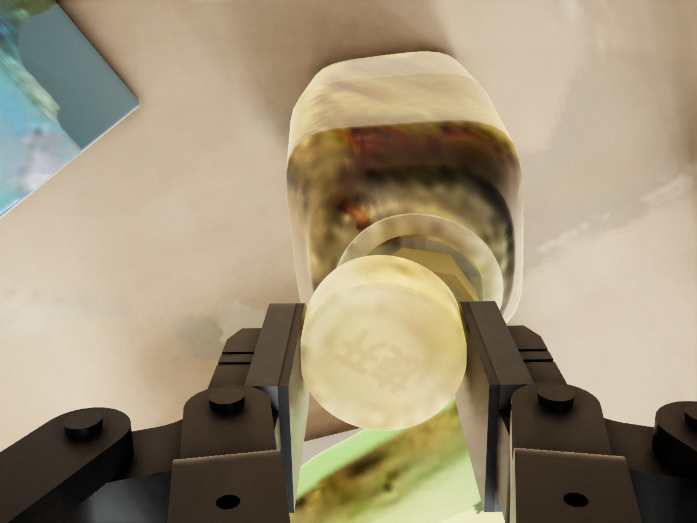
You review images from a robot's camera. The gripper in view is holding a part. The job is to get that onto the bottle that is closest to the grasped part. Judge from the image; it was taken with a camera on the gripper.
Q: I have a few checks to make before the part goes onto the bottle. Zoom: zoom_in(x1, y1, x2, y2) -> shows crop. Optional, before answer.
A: zoom_in(220, 110, 590, 480)
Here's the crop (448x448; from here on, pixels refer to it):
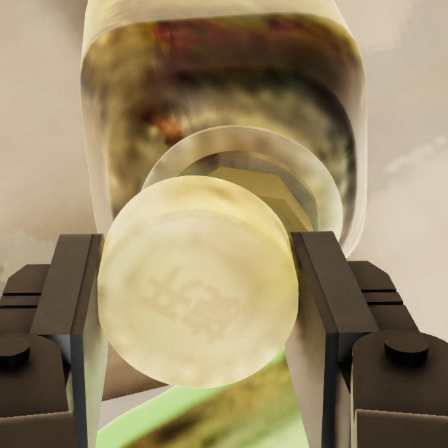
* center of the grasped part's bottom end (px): [196, 262]
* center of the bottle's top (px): [240, 261]
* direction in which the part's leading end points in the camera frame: [-0.01, -0.31, 0.95]
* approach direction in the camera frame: [0.01, -0.37, 0.93]
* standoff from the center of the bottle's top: 2.1 mm
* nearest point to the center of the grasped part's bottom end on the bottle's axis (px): [241, 266]
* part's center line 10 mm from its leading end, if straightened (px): [198, 292]
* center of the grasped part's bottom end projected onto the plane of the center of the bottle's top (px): [195, 256]
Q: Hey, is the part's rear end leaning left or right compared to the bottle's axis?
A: right
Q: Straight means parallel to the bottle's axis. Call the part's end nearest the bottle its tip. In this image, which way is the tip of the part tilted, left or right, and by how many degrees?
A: Left, 2 degrees
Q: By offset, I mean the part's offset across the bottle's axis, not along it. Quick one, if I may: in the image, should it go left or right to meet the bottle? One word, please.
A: right
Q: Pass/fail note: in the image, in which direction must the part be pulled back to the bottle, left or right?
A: Right
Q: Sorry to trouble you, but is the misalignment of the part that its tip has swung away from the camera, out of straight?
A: Yes
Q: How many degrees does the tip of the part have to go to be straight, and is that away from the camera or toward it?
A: 4°, toward the camera
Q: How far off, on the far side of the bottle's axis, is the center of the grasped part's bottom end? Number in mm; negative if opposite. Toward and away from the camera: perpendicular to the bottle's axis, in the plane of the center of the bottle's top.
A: -1.6
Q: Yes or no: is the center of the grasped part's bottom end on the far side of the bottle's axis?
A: no
